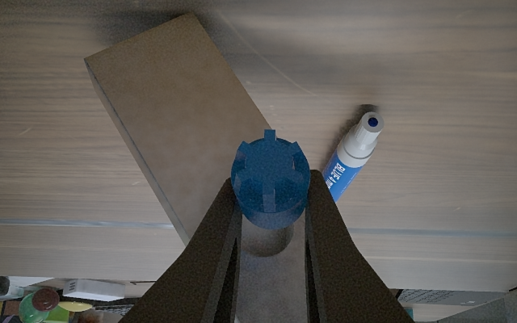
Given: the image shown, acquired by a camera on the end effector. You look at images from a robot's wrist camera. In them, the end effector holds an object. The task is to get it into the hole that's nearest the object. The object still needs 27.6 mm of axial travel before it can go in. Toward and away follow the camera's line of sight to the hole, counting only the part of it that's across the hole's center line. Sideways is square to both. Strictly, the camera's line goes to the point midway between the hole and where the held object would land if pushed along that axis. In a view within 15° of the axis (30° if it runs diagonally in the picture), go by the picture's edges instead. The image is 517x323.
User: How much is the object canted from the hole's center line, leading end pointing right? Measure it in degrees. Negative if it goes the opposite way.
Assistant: 7
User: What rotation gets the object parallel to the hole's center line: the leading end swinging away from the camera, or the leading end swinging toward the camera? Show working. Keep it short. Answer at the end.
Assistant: Leading end at (272, 196)
20 mm back along its center line: (270, 173)
If it were straight, that would be at (283, 168)
The difference has a component of 8.6 px toward the camera
At about 4.07 px/mm, that's 8.6 / 4.07 = 2.1 mm
Its tail end leans asin(2.1 / 20) = 6° that way, so its leading end points away from the camera
So: Toward
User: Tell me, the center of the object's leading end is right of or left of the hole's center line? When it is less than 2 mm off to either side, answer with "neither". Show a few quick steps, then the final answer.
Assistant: Leading end at (272, 196), hole at (262, 225)
Gap along the axis ≈ 27.6 mm
Pushed straight in, it lands at (261, 224)
Its miss has a component of 1.0 px left
Scale that way ≈ 3.27 px/mm
Offset = 1.0 / 3.27 = 0.3 mm
So: neither
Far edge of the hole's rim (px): (273, 197)
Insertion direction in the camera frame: [-0.10, 0.37, 0.92]
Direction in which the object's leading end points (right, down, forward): [0.05, 0.32, 0.95]
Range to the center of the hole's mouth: 17.2 cm
